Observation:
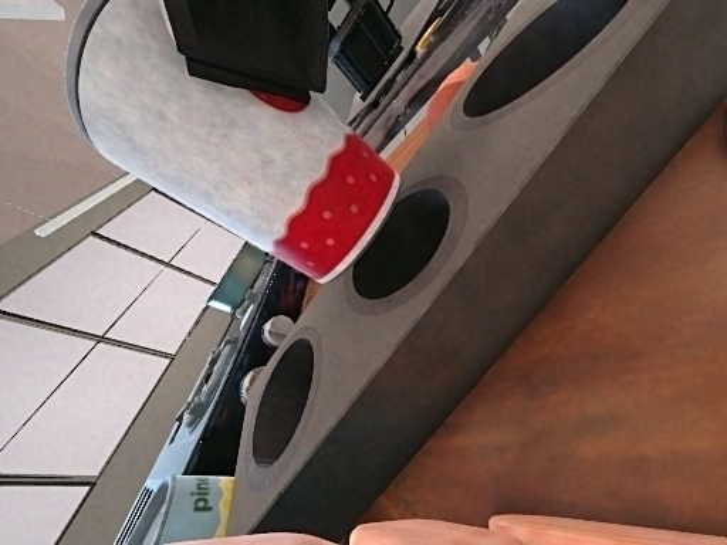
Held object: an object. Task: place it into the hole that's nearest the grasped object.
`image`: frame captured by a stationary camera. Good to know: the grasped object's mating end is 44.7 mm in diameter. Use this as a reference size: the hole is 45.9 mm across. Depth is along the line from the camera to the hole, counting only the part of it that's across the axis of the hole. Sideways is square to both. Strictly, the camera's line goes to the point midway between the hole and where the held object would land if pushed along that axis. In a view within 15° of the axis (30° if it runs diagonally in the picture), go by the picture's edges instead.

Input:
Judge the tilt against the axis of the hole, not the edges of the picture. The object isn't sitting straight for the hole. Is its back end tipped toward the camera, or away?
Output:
Away
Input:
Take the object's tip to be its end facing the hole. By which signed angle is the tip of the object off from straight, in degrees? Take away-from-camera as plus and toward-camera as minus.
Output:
-6°
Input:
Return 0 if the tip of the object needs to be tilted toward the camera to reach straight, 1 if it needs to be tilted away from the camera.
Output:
1
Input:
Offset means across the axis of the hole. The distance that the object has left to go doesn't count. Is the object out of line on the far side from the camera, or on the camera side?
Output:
On the far side from the camera, 2 mm.
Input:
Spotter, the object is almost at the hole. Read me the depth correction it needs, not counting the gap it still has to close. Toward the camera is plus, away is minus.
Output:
+2 mm
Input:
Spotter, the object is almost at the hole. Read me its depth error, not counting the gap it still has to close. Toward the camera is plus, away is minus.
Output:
-2 mm
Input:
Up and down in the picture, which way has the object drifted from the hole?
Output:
Down
